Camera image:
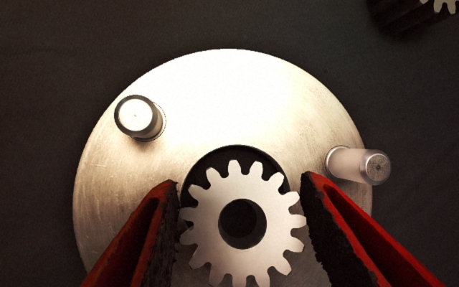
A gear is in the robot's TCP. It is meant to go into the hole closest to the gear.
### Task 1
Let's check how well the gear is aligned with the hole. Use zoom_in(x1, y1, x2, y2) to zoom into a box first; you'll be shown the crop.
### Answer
zoom_in(130, 67, 350, 287)
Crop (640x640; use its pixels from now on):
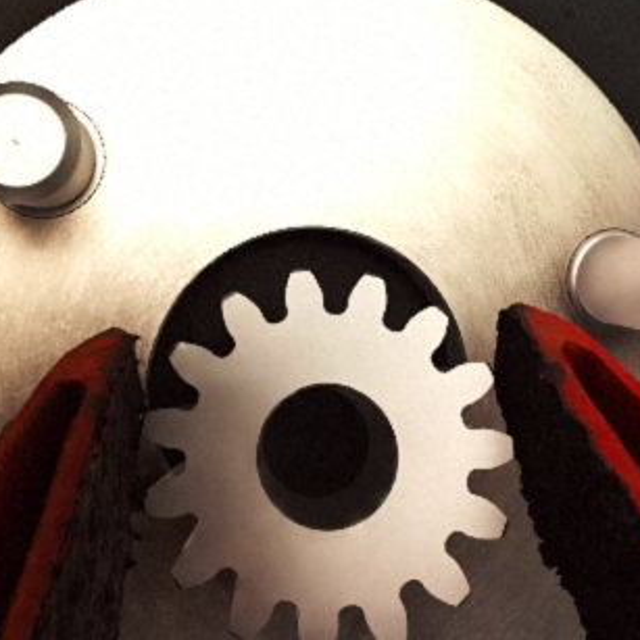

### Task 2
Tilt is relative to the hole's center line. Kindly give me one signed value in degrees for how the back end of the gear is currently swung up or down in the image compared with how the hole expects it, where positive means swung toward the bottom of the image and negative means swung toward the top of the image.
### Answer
-12°

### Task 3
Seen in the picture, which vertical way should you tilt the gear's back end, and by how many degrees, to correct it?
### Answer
Down, 12°

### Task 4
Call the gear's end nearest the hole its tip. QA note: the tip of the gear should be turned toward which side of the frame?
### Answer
Left

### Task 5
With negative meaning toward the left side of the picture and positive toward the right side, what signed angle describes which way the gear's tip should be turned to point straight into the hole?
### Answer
-9°

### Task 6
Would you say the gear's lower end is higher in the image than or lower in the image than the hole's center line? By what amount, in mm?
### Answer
lower, 4.9 mm

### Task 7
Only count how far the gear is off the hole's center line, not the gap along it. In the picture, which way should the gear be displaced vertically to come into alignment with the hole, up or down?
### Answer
Up
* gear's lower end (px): (315, 441)
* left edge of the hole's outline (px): (146, 397)
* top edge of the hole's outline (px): (312, 227)
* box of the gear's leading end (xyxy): [167, 293, 463, 599]
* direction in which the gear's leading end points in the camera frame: [-0.02, 0.20, 0.98]
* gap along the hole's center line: 10.3 mm
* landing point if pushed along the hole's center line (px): (301, 423)
